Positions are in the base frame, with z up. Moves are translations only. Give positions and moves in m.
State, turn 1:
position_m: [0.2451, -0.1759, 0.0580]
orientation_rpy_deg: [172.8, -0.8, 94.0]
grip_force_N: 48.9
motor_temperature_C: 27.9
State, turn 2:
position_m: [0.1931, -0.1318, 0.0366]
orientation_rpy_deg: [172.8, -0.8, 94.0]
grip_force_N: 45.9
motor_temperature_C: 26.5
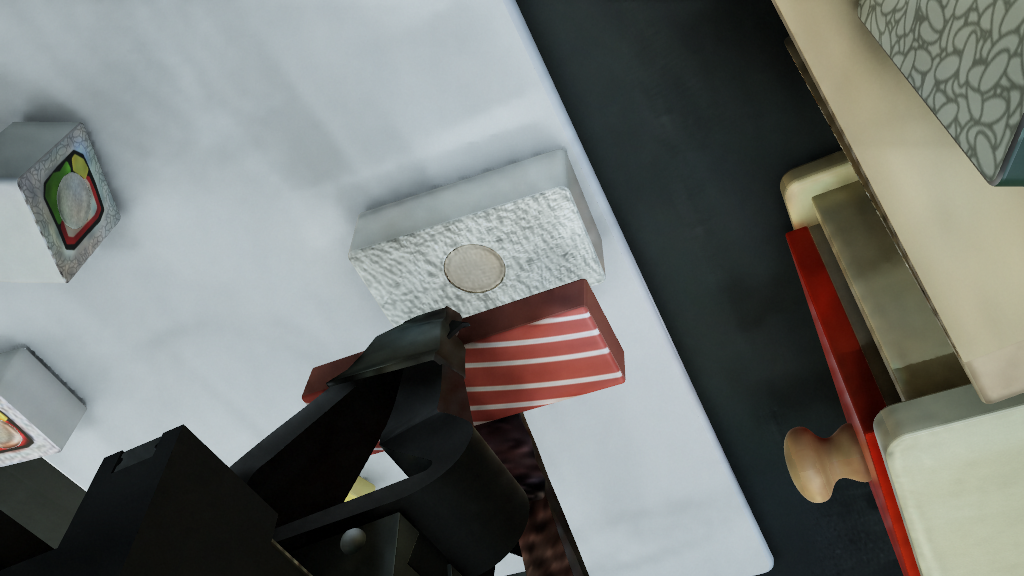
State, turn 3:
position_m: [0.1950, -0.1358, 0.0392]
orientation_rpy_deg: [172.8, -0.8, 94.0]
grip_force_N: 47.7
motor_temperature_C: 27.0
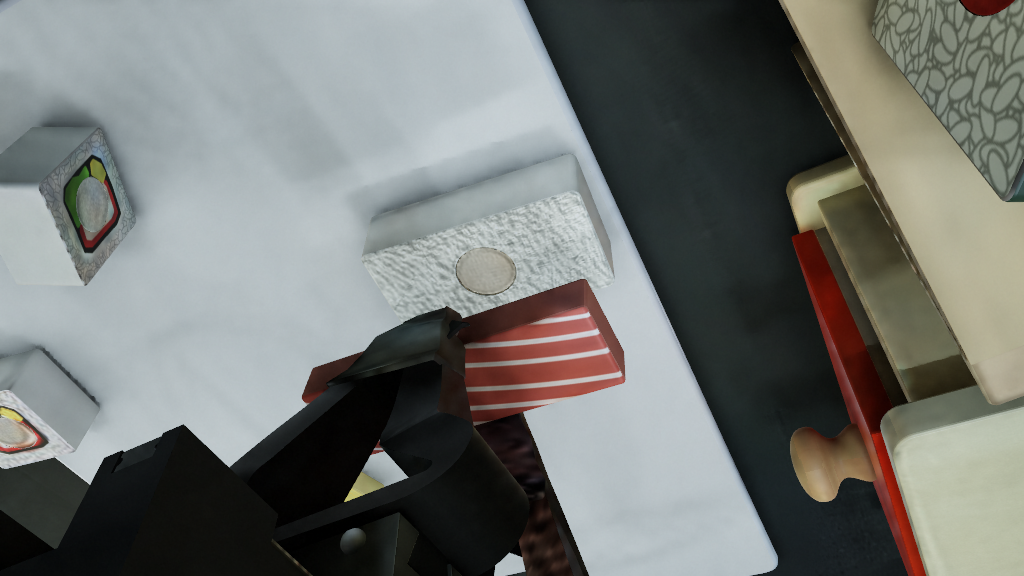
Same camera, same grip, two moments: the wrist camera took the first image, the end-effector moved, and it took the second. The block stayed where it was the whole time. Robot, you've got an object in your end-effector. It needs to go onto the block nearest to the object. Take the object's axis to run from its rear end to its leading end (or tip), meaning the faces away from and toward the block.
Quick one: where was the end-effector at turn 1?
[0.2451, -0.1759, 0.0580]
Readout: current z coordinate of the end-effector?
0.0392
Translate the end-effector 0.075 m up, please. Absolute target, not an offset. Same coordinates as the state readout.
[0.1950, -0.1358, 0.1142]
